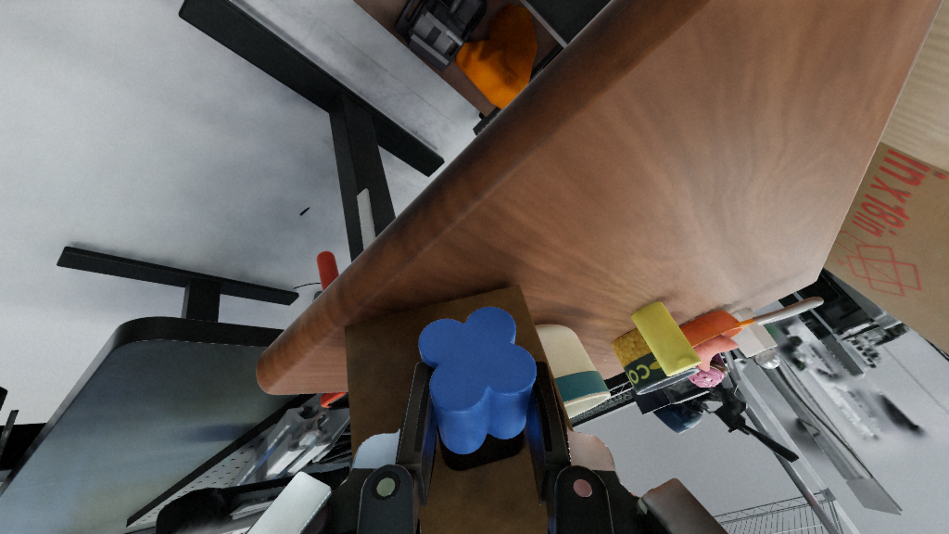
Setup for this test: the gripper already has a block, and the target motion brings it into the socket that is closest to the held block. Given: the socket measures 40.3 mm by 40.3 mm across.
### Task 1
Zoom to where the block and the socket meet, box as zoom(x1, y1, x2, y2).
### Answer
zoom(390, 300, 580, 490)
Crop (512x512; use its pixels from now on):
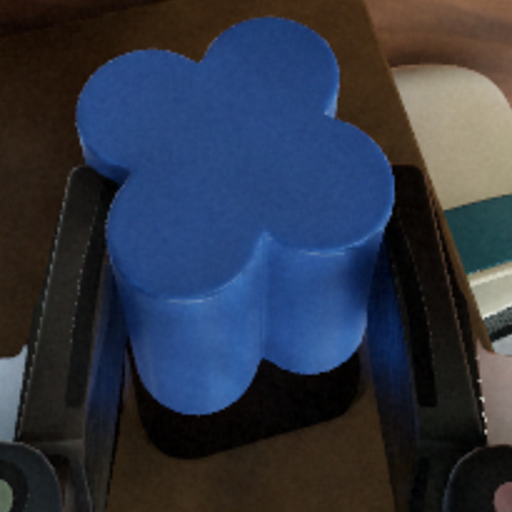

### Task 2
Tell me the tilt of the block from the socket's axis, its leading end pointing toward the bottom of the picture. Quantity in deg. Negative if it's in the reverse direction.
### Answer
13

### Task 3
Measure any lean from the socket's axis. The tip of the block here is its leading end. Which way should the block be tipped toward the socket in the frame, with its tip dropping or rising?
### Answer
rising

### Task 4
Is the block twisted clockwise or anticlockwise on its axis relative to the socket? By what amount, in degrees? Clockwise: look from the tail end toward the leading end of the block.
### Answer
4° anticlockwise

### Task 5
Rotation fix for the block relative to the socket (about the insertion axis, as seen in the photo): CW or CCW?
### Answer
CW

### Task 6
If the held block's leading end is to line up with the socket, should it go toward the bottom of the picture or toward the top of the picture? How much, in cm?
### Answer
0.19 cm down

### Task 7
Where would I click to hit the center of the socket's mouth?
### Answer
(234,300)

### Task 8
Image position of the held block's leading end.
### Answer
(233,276)

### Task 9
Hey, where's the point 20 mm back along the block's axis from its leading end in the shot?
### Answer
(232,215)

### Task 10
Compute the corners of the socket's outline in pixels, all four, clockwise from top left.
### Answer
(89,209), (316,150), (394,401), (136,477)

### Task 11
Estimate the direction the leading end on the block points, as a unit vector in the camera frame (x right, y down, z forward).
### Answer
[0.02, 0.70, 0.71]

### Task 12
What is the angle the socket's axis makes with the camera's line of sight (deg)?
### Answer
9

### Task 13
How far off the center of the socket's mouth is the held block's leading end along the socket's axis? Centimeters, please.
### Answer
Hard to tell from nearly end-on: roughly 0.20 to 2.00 cm. A side view would settle it.

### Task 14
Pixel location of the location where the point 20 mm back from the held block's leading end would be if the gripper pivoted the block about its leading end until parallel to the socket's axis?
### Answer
(232,247)

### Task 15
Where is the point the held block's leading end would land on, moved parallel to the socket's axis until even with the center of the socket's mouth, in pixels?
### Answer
(234,287)

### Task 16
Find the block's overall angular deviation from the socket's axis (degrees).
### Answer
13
